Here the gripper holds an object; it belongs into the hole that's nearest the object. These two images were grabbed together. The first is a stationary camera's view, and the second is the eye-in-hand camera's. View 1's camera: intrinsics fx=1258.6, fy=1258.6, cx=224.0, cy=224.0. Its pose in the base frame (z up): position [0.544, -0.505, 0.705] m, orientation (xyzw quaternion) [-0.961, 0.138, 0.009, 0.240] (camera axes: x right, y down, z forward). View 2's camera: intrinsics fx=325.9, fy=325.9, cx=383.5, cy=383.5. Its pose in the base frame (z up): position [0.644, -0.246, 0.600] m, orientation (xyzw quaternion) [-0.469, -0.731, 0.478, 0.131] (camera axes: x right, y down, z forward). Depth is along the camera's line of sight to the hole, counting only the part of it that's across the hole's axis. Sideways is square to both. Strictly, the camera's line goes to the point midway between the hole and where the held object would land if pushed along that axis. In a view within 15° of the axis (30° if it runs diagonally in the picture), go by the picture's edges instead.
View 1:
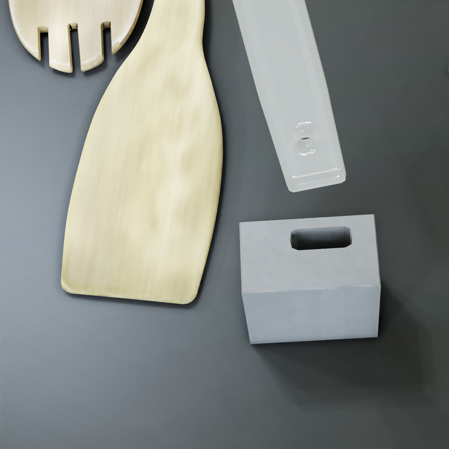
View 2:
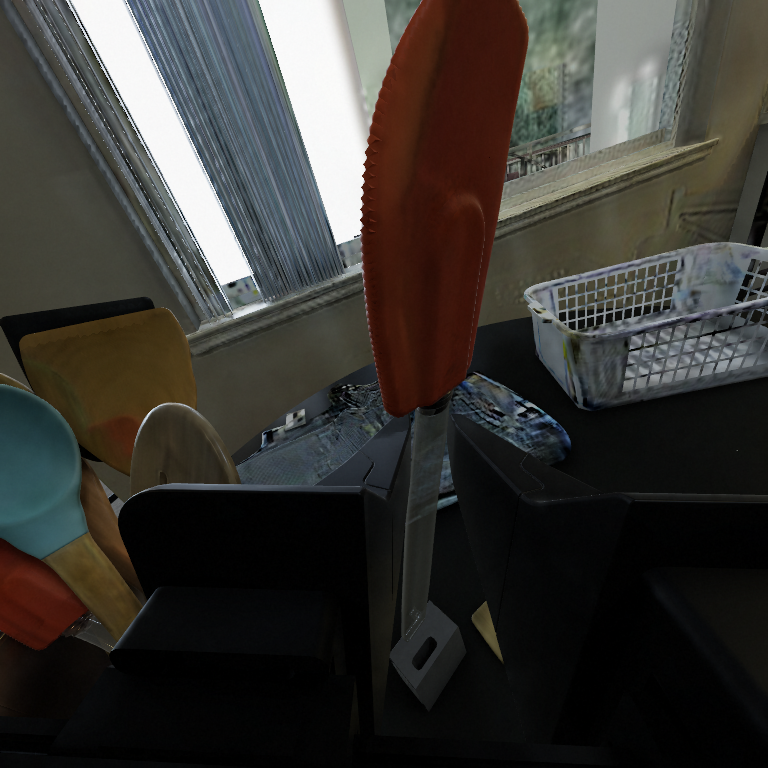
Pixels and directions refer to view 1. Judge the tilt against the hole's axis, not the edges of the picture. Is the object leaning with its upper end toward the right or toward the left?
Its upper end is leaning toward the left.
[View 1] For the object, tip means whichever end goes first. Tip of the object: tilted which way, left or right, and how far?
9° to the right
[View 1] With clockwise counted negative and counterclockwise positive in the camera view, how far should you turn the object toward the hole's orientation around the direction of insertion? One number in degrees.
-4°
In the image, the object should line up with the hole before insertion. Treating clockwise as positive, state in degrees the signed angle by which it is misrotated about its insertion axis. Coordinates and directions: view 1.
-4°
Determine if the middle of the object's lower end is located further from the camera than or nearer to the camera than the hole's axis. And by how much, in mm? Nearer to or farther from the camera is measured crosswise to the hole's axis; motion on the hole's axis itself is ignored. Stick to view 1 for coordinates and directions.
0 mm
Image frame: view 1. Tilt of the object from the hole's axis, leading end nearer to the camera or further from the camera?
Nearer
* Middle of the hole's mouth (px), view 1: [321, 238]
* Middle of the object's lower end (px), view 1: [317, 182]
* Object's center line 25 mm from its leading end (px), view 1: [301, 126]
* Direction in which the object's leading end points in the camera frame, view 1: [0.23, 0.61, 0.76]
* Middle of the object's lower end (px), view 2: [413, 627]
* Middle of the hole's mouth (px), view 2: [424, 652]
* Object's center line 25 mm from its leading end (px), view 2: [414, 608]
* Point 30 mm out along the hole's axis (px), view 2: [415, 632]
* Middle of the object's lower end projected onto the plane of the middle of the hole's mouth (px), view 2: [425, 652]
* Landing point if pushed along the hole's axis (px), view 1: [319, 238]
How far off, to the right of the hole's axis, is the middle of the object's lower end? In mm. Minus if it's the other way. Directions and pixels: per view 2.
0
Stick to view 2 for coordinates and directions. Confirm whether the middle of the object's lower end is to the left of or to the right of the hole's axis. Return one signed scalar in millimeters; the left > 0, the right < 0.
0
